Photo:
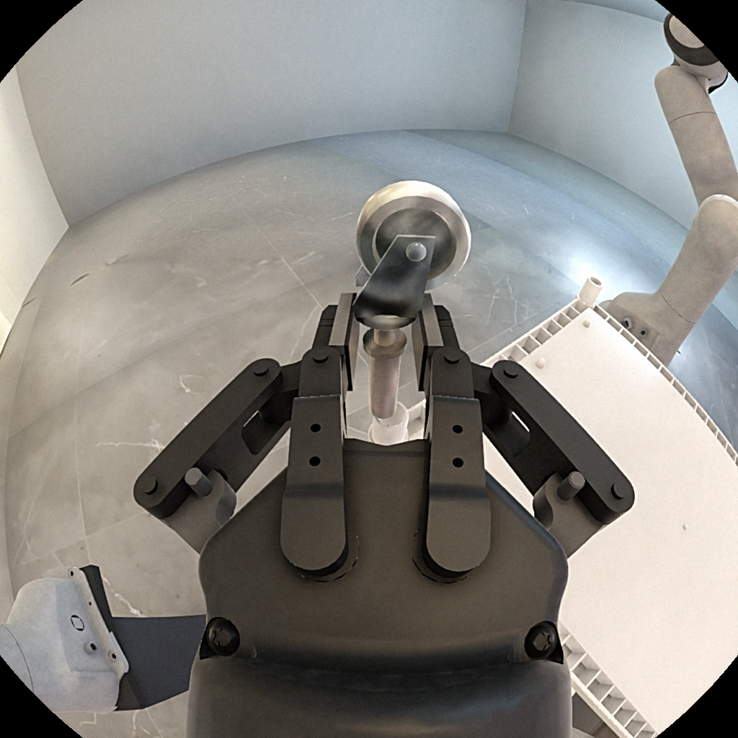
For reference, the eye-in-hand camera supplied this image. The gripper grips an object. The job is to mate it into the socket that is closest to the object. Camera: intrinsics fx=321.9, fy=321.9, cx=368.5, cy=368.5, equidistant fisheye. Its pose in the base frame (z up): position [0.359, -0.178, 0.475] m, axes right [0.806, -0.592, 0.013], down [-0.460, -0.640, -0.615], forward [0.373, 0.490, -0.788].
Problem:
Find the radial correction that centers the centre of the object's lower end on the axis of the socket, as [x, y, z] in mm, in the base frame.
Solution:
[4.1, -2.9, 0.0]
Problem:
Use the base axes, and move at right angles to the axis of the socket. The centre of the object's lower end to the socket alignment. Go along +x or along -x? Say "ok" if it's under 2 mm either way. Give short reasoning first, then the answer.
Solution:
Move right ≈ 5.0 mm, along [0.72, -0.69, 0.00]
Move farther from the camera ≈ 0.7 mm, along [0.69, 0.72, 0.00]
x: 5.0 × 0.72 + 0.7 × 0.69 = 4.1 mm
=> +x
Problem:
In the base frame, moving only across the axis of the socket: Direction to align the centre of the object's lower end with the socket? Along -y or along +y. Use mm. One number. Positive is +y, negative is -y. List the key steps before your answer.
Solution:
Move right ≈ 5.0 mm, along [0.72, -0.69, 0.00]
Move farther from the camera ≈ 0.7 mm, along [0.69, 0.72, 0.00]
y: 5.0 × -0.69 + 0.7 × 0.72 = -2.9 mm
=> -2.9
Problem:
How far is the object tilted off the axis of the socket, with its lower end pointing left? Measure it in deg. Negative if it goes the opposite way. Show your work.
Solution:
Lower end at (382, 410)
50 mm back along its center line: (386, 344)
If it were straight, that would be at (388, 350)
The difference has a component of 2.4 px left
At about 2.32 px/mm, that's 2.4 / 2.32 = 1.0 mm
Its rear end leans asin(1.0 / 50) = 1° that way, so its lower end points right
=> -1
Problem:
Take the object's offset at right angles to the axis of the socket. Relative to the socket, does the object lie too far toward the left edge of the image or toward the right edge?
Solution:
It lies too far toward the left edge.
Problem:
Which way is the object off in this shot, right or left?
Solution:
It's off to the left.
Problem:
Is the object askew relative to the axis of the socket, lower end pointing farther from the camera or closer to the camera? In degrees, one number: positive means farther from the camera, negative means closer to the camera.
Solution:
-4
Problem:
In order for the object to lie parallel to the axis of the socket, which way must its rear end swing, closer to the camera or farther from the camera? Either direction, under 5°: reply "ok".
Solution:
ok
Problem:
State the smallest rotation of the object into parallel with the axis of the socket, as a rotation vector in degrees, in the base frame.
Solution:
[4, -2, 0]
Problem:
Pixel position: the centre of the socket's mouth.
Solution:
(391, 413)
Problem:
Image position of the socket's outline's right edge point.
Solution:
(404, 415)
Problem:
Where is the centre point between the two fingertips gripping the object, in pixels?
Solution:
(385, 319)
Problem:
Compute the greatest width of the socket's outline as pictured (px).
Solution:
27
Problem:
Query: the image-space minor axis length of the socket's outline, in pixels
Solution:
23
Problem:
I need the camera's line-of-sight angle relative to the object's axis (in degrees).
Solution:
35
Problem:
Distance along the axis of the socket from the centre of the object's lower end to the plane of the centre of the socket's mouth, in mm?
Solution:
3.8 mm
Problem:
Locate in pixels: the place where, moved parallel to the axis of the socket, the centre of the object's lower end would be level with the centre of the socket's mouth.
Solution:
(382, 413)
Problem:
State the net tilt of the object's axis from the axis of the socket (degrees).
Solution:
4
